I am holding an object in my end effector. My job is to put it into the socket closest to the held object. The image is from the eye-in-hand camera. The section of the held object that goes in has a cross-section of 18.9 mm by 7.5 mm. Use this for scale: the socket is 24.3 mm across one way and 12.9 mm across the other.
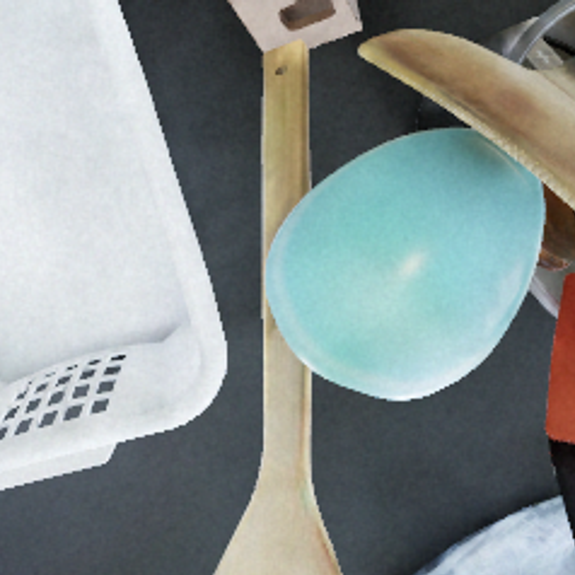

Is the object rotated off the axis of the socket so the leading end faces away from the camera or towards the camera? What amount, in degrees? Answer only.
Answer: 8° towards
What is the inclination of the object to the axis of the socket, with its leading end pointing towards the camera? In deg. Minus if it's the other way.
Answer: +8
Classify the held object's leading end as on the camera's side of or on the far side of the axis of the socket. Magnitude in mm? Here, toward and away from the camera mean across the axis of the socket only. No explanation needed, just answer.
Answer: 8.3 mm to the far side
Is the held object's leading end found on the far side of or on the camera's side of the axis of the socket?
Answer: Far side
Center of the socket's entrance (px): (306, 12)
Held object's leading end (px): (285, 49)
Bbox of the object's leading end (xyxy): [263, 37, 307, 60]
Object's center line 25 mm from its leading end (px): (285, 83)
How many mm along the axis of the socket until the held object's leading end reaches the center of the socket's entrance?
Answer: Hard to tell from this far: roughly 17 to 52 mm. A closer look would settle it.
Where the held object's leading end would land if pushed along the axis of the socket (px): (285, 28)
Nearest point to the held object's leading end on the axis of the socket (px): (308, 32)
